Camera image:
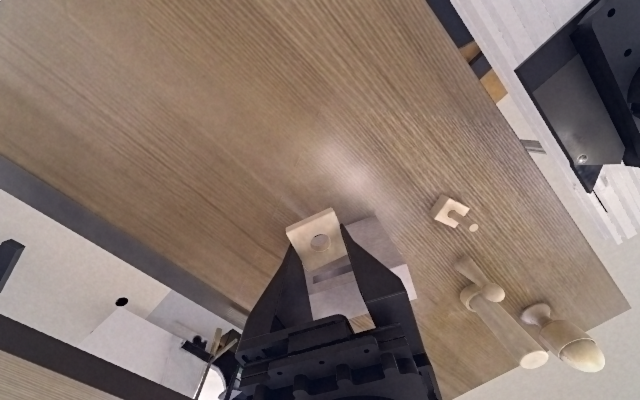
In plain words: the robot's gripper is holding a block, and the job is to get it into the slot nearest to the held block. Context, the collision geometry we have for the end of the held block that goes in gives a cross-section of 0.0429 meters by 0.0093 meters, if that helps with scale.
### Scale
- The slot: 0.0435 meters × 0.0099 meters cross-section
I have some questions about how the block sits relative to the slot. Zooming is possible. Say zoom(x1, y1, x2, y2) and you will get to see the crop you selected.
zoom(270, 180, 380, 290)
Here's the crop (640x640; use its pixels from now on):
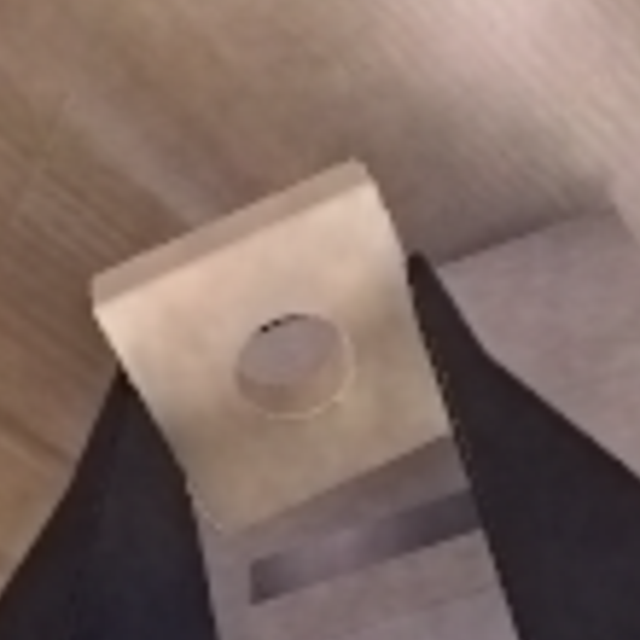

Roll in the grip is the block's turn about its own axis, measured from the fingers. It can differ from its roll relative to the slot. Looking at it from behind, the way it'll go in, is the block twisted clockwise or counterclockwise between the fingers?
counterclockwise

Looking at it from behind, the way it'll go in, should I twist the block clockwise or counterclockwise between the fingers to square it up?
clockwise

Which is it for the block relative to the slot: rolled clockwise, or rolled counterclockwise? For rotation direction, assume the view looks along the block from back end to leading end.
counterclockwise

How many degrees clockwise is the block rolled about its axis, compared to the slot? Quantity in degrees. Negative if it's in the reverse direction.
-10

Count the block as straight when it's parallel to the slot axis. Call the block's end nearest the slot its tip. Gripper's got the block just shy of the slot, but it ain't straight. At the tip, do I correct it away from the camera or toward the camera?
Toward

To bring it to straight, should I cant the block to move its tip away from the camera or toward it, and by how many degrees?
Tip toward the camera, 4°
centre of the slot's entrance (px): (375, 542)
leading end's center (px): (342, 463)
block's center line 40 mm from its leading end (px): (245, 260)
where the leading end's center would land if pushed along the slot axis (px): (374, 532)
